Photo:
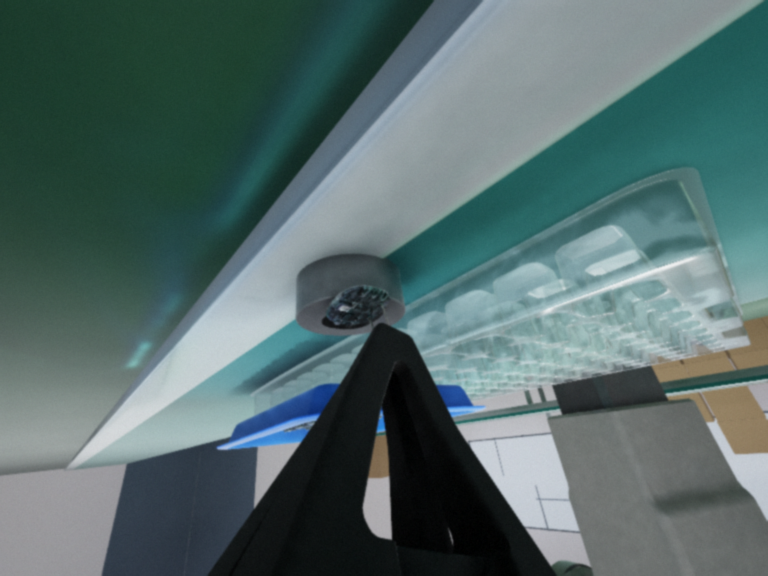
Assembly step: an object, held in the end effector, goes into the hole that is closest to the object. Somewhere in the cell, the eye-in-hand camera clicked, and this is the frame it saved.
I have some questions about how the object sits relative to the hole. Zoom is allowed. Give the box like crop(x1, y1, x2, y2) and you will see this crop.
crop(290, 240, 460, 410)
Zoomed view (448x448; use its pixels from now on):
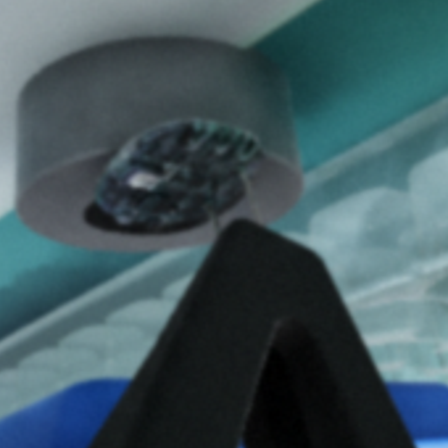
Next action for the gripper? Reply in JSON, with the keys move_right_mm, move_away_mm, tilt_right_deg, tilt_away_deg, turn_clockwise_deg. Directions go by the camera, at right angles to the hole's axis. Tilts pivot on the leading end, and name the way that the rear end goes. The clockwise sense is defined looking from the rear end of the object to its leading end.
{"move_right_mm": -2.6, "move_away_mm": 17.7, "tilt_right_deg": -5, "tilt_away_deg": 8, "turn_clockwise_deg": 0}
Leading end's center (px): (178, 171)
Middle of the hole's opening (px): (163, 206)
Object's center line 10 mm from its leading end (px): (190, 235)
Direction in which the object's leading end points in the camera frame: [-0.20, -0.80, 0.56]
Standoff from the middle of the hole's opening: 2 mm
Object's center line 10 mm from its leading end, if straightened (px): (184, 240)
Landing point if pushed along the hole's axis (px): (177, 158)
